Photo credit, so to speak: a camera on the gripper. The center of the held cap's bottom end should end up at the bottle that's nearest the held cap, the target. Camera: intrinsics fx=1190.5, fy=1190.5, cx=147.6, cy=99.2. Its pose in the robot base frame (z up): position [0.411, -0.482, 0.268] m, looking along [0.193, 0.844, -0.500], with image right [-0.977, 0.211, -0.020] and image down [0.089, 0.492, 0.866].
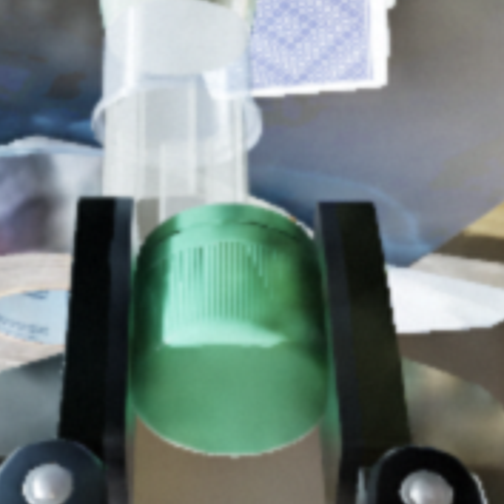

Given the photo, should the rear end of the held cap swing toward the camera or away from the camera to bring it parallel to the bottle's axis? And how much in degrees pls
22 degrees away
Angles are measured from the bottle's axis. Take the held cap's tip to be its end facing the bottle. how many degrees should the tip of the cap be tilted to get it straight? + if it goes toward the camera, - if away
+22°
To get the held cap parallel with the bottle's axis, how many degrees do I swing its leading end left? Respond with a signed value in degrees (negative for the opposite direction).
0
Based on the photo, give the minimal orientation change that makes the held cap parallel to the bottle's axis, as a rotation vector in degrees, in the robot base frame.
[-21, 4, 0]
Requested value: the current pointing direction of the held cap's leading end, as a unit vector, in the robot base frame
[0.06, 0.36, -0.93]
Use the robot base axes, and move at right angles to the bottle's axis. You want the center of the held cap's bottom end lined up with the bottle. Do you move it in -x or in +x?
+x
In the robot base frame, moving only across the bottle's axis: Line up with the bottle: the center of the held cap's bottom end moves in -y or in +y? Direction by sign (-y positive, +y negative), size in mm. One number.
0
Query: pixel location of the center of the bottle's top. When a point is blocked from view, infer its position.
(176, 222)
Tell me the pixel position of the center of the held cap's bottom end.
(228, 269)
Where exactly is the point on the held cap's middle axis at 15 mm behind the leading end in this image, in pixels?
(230, 358)
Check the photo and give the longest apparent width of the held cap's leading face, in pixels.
187
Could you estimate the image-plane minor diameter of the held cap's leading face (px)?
130
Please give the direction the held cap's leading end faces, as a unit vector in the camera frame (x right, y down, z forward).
[0.03, -0.62, 0.78]
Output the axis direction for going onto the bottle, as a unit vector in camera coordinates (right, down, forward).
[0.02, -0.87, 0.50]
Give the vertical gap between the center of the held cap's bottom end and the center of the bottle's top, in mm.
7
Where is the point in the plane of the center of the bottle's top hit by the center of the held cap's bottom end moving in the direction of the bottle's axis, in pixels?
(227, 220)
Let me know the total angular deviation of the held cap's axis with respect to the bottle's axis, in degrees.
22
